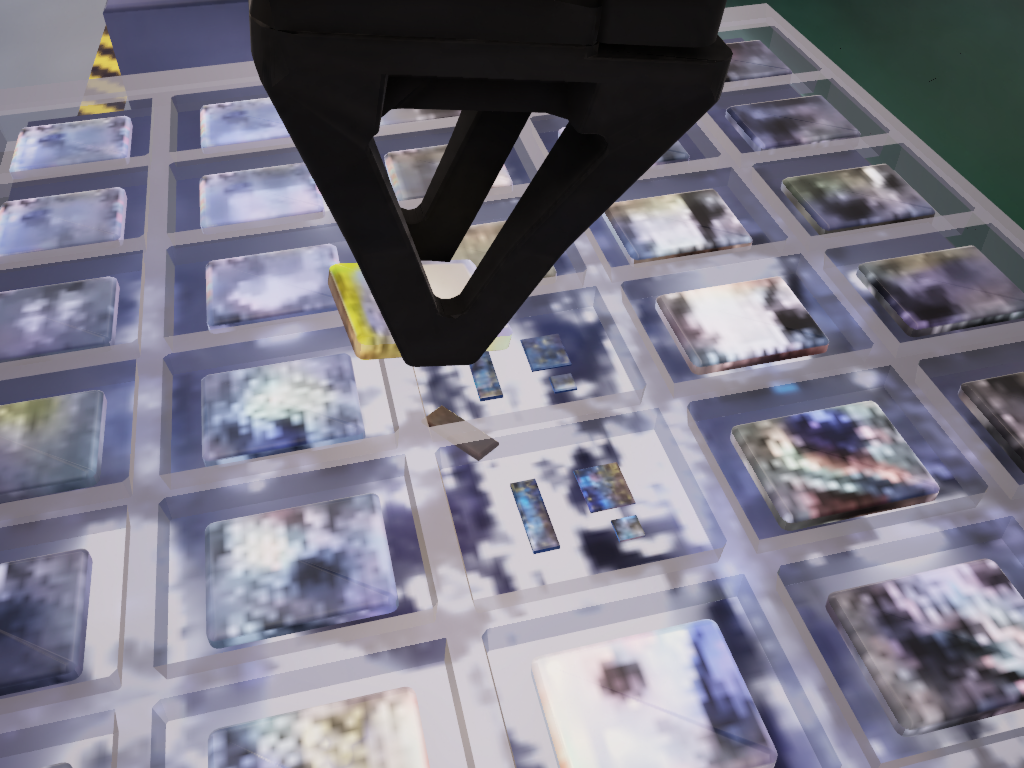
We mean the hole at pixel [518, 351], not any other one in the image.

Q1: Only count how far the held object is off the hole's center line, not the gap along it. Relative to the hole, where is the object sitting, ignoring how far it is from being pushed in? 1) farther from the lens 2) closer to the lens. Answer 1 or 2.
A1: 2

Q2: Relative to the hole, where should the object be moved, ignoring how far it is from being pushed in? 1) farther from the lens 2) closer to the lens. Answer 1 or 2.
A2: 1

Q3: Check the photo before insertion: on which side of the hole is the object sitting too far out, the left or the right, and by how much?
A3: The left, 21.1 mm

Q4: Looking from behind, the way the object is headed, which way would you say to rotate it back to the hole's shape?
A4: Clockwise.

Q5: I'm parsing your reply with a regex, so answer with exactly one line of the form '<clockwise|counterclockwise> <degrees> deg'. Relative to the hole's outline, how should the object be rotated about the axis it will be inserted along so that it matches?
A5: clockwise 7 deg

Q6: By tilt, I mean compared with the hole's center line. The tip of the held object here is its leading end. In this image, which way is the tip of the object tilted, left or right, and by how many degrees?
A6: Left, 13 degrees

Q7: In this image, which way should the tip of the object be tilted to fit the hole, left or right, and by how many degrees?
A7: Right, 13 degrees
